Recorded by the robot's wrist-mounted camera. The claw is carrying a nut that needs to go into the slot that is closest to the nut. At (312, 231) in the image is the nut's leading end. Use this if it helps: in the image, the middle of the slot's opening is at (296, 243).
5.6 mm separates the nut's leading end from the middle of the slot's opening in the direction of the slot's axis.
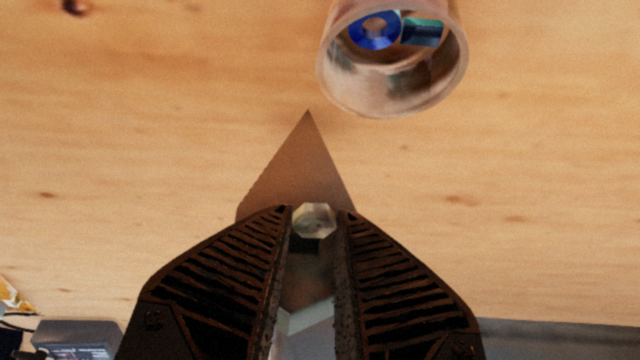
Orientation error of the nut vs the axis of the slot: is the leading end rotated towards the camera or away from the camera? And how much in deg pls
towards, 2°

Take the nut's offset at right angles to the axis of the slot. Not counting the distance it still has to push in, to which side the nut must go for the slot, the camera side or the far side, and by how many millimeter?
To the camera side, 1.8 mm.

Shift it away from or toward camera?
Toward

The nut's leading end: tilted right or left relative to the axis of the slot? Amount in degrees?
0°

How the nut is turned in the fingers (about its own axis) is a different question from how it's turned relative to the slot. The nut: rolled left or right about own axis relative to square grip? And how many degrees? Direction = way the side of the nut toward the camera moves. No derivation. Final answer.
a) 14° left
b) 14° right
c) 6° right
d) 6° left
c

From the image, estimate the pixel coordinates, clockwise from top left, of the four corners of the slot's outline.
(273, 231), (320, 235), (319, 255), (271, 251)

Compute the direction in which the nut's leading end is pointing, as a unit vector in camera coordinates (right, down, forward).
[-0.10, 0.61, 0.78]

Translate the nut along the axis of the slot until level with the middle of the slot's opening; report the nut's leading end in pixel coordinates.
(311, 240)

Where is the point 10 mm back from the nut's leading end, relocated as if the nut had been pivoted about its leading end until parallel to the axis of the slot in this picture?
(315, 213)
